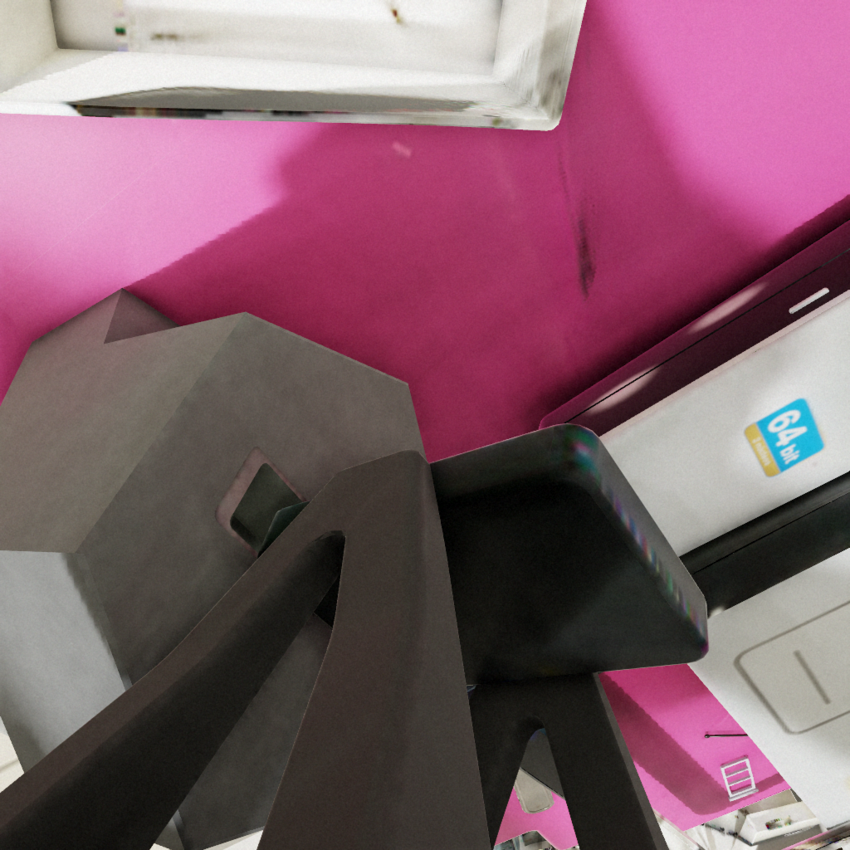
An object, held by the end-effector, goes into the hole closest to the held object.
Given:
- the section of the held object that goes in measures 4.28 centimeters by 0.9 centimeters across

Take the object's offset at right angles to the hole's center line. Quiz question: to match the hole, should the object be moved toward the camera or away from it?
Away from it
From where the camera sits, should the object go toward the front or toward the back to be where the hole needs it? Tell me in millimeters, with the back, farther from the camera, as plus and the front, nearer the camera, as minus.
+5.0 mm
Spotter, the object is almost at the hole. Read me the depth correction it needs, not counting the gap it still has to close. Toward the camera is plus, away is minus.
-5.0 mm
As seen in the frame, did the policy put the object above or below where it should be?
Below
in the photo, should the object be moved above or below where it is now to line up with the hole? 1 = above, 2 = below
1
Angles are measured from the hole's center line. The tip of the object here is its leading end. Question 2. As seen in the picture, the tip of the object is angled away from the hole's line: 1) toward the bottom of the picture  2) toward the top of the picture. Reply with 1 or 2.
1
